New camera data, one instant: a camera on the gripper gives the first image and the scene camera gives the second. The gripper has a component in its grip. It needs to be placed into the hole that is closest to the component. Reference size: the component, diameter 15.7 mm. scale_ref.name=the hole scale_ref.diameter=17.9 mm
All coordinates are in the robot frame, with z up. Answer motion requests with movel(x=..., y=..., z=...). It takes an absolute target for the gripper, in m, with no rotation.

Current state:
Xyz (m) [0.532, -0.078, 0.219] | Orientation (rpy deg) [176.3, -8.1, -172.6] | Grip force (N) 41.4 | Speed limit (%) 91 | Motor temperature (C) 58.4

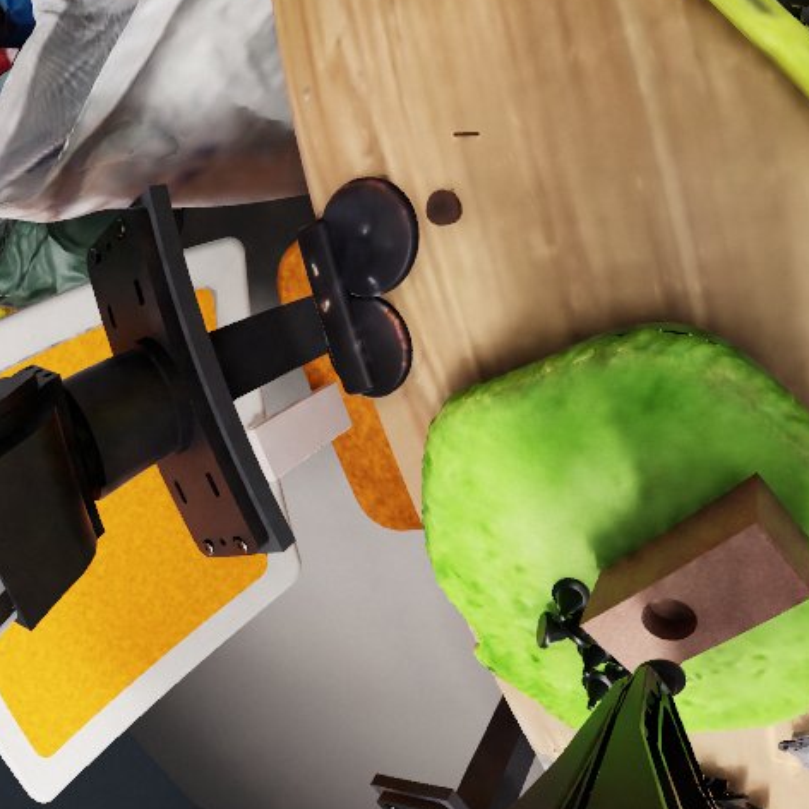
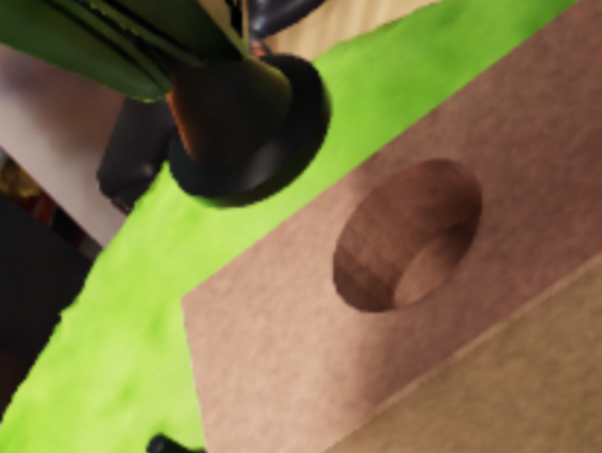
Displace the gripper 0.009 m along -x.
movel(x=0.523, y=-0.078, z=0.219)
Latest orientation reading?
[176.3, -8.1, -172.6]
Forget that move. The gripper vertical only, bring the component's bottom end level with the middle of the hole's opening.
movel(x=0.532, y=-0.078, z=0.198)
